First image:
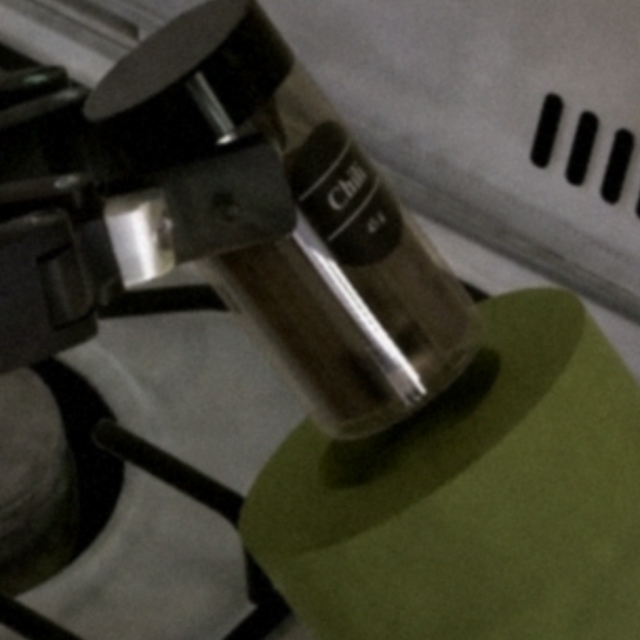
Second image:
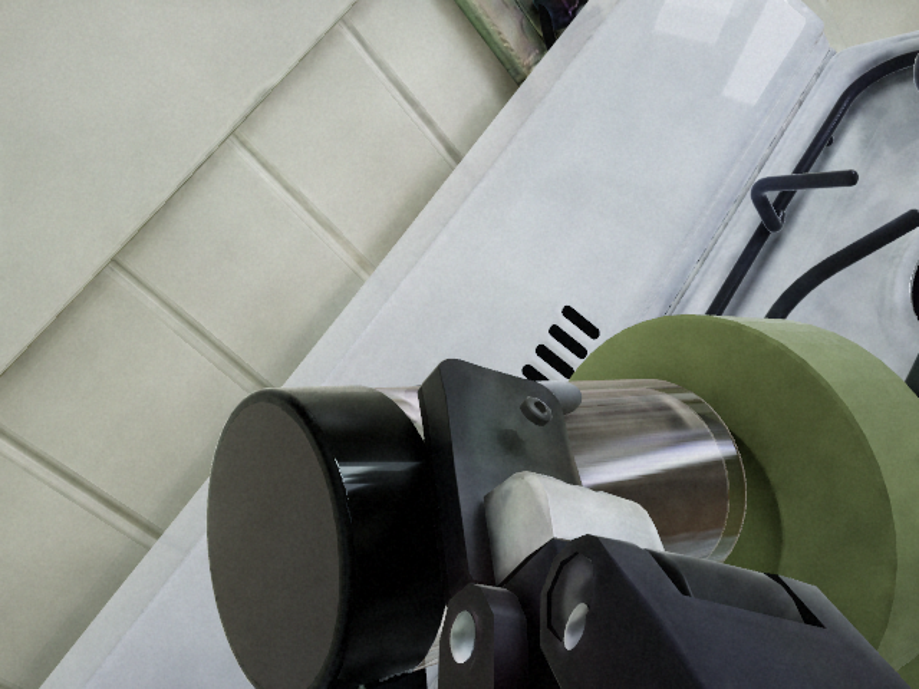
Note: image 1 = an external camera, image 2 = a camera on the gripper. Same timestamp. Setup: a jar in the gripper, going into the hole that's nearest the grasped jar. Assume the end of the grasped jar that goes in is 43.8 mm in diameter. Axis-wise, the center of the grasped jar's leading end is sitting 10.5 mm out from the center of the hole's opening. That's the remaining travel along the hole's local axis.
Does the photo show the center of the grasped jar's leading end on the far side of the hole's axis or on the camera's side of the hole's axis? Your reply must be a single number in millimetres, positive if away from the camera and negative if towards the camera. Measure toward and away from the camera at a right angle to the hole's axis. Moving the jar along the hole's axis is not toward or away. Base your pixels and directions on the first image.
-9
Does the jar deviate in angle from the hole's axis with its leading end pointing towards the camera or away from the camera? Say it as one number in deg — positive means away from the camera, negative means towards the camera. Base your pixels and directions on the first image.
0
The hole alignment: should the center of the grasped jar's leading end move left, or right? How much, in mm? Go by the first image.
Left, 5 mm
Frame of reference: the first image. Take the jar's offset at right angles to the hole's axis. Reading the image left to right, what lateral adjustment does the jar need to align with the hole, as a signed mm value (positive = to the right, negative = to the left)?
-5 mm
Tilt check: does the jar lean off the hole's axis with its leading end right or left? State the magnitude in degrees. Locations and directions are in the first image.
0°
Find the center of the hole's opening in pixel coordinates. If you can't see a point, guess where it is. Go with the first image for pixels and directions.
(408, 417)
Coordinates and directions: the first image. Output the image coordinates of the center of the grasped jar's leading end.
(406, 379)
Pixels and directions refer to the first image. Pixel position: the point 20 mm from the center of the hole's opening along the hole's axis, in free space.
(358, 348)
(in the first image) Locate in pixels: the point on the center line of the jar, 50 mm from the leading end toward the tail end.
(277, 203)
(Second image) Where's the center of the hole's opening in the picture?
(680, 517)
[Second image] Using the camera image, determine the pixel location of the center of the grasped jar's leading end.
(658, 480)
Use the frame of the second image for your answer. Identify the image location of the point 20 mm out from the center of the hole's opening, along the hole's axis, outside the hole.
(622, 530)
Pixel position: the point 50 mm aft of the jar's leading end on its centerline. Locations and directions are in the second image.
(483, 509)
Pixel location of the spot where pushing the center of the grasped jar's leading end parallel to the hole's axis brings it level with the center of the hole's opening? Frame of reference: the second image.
(688, 475)
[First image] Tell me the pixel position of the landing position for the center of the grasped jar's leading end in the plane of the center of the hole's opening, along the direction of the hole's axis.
(433, 416)
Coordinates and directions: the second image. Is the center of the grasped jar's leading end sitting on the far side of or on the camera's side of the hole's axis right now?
Camera's side
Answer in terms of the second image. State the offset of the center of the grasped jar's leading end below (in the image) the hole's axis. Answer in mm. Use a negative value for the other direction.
-9
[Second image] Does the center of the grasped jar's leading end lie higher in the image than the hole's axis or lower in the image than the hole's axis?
Higher
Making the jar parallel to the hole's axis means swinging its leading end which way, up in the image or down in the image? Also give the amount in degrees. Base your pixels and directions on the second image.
0°
